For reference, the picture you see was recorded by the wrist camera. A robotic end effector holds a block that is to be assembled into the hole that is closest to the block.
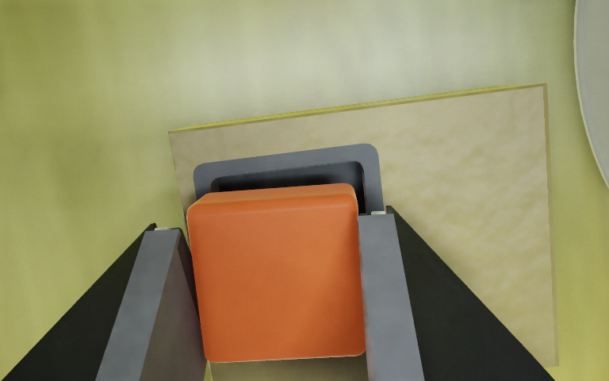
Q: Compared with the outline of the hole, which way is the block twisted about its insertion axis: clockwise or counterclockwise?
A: It's twisted clockwise.
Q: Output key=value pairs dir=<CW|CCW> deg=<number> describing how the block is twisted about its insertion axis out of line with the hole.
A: dir=CW deg=3
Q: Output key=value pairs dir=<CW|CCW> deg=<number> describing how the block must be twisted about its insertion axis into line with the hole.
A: dir=CCW deg=3
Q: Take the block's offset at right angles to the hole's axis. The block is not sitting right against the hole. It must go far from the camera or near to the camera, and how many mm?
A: Near to the camera, by 1.6 mm.
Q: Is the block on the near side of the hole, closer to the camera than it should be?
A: No
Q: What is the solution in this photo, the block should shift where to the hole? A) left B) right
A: B
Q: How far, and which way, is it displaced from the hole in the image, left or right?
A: 1.6 mm left
